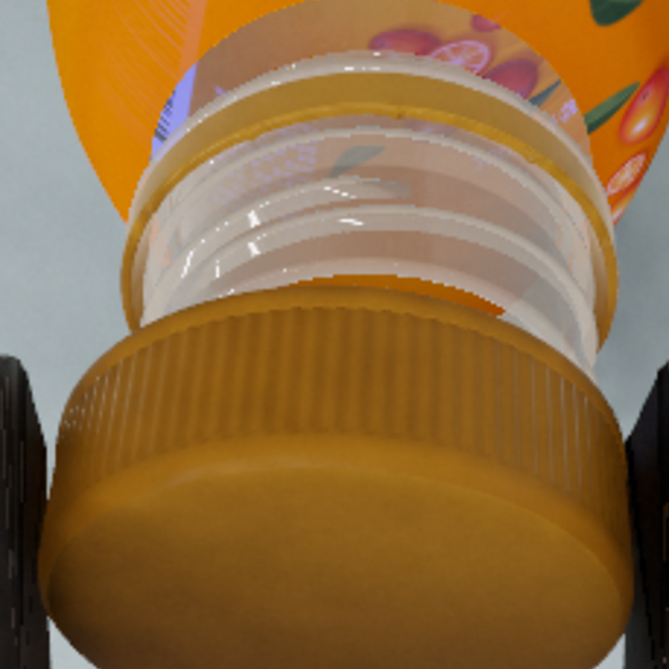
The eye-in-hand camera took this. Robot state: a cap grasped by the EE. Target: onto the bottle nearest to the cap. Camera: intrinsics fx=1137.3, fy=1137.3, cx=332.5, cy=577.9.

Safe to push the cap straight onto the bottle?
Not yet. Shift the cap 0.18 cm right and 0.22 cm away from the camera. Then push it straight on.
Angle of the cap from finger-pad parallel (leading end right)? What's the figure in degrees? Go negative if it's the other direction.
1
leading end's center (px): (340, 483)
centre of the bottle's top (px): (365, 424)
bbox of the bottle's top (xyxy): [146, 260, 586, 541]
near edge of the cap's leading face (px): (340, 283)
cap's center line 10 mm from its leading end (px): (334, 606)
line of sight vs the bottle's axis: 52°
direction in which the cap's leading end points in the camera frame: [0.04, -0.87, 0.50]
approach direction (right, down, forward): [0.02, -0.86, 0.51]
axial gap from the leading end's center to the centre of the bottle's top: 0.71 cm
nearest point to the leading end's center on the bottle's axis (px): (365, 501)
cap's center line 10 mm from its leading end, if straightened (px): (336, 605)
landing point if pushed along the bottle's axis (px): (342, 406)
